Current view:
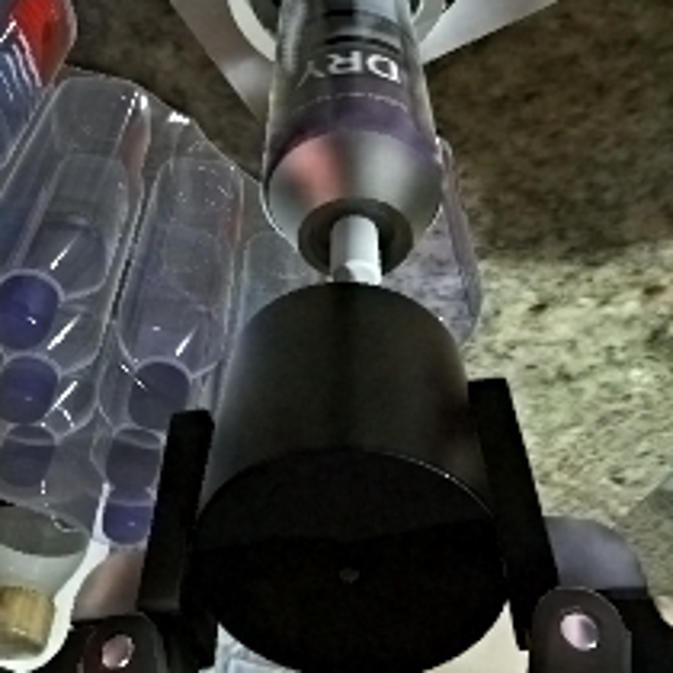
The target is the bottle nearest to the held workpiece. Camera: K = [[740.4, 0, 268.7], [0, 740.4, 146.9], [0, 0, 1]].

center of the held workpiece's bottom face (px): (344, 384)
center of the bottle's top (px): (356, 280)
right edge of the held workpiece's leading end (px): (465, 383)
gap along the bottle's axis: 27.8 mm
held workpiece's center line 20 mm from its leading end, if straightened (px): (347, 471)
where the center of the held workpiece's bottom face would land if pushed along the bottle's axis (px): (342, 288)
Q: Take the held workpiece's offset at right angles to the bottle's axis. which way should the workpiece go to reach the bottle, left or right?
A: right
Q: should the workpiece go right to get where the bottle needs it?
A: yes
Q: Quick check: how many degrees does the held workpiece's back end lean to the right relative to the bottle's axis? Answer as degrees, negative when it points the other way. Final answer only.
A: -0.1
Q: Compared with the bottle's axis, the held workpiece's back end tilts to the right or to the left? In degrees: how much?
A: 0.1° left
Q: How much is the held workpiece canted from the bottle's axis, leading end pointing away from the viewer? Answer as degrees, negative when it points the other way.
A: +15.9
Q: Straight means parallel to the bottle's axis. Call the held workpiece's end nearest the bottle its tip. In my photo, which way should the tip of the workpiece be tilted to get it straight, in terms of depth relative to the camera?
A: Toward the camera
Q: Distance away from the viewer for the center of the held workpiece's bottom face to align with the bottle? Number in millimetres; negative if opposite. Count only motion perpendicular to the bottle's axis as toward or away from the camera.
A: -2.6
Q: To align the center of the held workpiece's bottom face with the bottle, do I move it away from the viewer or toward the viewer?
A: toward
